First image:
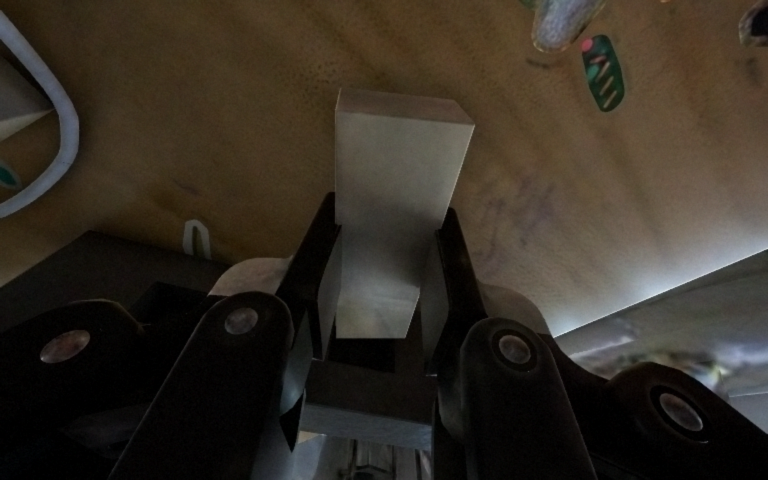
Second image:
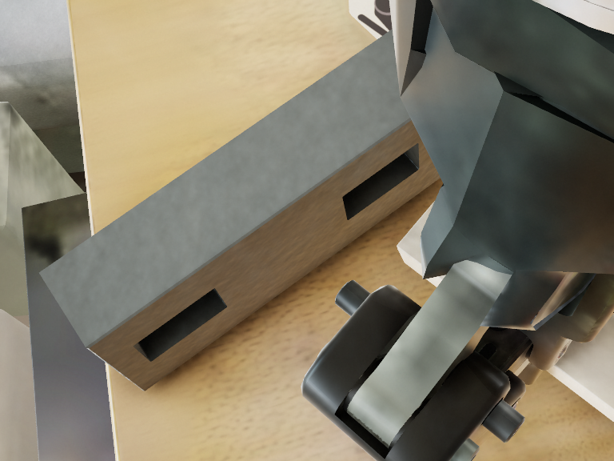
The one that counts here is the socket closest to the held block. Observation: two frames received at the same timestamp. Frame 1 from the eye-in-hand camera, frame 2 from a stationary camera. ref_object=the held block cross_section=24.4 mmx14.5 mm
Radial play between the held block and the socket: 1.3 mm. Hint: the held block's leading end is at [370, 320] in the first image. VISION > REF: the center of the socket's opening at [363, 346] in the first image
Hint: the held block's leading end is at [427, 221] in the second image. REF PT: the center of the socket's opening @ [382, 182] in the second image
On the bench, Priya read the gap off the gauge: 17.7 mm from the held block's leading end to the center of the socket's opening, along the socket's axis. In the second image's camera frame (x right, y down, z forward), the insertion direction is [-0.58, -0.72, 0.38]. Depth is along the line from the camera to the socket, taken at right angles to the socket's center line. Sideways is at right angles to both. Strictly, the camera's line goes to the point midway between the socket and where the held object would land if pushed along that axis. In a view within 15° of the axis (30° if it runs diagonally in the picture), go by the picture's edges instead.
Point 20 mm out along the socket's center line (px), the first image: [378, 318]
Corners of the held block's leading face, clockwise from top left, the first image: [338, 303], [400, 304], [405, 338], [335, 338]
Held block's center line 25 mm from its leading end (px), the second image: [498, 273]
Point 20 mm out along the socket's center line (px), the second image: [425, 232]
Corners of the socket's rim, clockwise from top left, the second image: [342, 196], [418, 142], [419, 169], [347, 220]
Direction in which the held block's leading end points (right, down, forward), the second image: [-0.72, -0.56, 0.41]
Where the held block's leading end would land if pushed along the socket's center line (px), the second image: [389, 177]
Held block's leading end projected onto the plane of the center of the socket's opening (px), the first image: [358, 345]
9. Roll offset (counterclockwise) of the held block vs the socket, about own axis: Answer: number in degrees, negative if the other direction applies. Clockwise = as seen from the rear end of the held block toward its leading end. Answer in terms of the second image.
7
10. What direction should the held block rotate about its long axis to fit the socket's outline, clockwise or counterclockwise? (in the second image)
Clockwise
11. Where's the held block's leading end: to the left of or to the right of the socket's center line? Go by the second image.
Right
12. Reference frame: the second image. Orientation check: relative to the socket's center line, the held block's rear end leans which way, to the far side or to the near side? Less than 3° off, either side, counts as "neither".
neither
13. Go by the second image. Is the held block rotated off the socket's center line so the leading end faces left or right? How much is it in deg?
12° left
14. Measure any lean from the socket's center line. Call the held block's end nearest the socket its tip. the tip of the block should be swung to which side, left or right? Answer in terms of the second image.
right
